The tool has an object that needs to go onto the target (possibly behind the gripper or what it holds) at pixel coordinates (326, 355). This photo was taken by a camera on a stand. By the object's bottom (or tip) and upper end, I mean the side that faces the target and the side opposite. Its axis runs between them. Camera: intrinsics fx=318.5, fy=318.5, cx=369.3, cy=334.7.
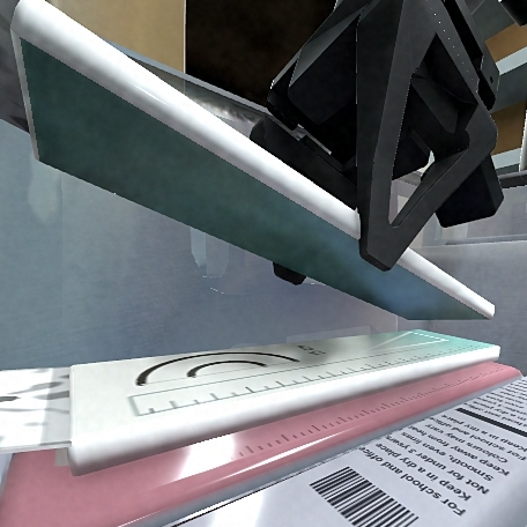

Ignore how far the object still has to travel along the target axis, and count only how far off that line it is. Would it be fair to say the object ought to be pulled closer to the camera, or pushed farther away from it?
pulled
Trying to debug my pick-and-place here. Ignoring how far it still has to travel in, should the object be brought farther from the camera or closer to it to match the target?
Closer
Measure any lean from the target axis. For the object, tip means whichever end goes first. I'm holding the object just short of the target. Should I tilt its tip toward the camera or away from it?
Away from the camera.
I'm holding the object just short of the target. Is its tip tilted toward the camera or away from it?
Toward the camera.
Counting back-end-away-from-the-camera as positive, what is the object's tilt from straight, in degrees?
17 degrees
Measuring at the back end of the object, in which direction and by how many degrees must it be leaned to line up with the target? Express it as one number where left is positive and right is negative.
+10°
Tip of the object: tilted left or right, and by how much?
Left by 10°
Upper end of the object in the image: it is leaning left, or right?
right
